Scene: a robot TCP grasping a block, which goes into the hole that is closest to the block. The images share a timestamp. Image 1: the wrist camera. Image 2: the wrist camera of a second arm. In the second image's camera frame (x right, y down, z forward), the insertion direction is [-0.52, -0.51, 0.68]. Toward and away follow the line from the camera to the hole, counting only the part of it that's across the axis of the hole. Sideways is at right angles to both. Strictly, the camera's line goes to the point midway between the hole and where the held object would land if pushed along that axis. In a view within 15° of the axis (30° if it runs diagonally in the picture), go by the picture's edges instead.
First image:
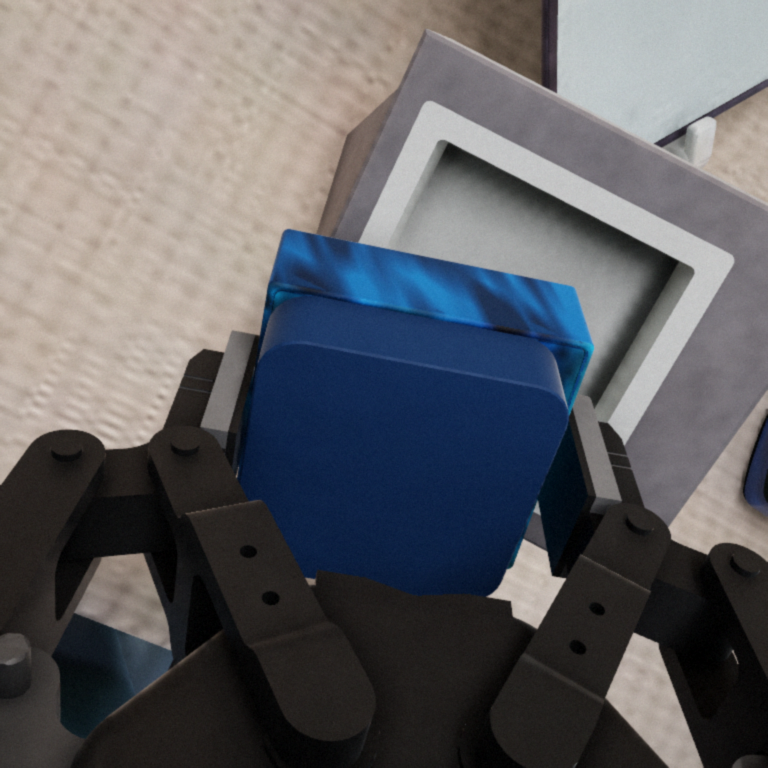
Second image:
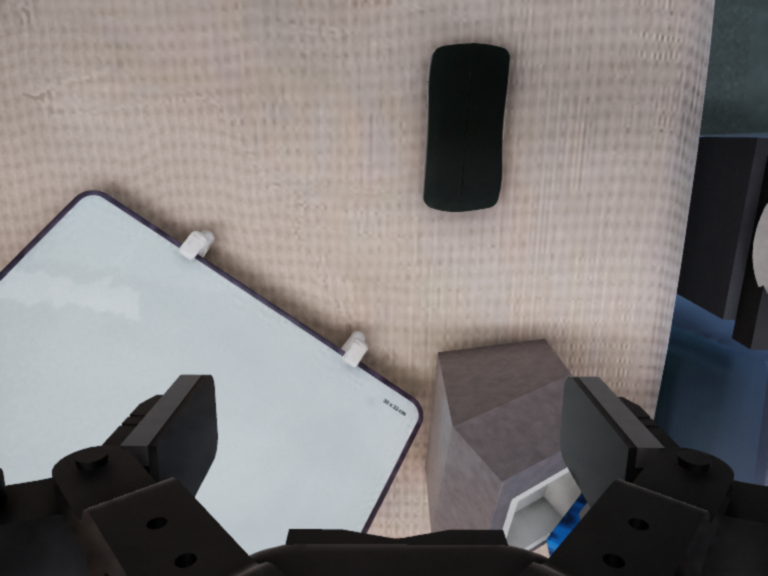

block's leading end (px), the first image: (404, 378)
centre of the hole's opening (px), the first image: (504, 328)
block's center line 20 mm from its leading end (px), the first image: (404, 430)
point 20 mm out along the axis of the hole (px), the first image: (497, 350)
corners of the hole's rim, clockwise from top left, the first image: (440, 135), (706, 275), (560, 499), (324, 373)
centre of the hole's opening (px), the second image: (546, 510)
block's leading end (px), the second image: (579, 534)
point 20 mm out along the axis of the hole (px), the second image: (569, 535)
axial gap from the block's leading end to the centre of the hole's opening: 17.6 mm
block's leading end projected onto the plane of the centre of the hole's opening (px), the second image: (559, 513)
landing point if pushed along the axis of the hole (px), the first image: (417, 357)
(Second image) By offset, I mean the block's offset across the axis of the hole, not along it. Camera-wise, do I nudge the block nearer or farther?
nearer
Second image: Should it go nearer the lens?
Yes
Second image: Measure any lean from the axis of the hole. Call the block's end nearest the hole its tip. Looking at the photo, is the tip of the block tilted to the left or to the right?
To the left.
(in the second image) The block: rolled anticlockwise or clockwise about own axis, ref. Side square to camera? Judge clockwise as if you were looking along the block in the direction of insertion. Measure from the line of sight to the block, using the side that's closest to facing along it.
clockwise
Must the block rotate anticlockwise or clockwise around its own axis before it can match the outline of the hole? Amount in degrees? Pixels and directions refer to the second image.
12° clockwise
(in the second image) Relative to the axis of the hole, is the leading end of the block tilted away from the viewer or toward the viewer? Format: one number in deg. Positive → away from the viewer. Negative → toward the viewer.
7
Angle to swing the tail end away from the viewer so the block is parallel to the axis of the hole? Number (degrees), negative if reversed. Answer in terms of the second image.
7
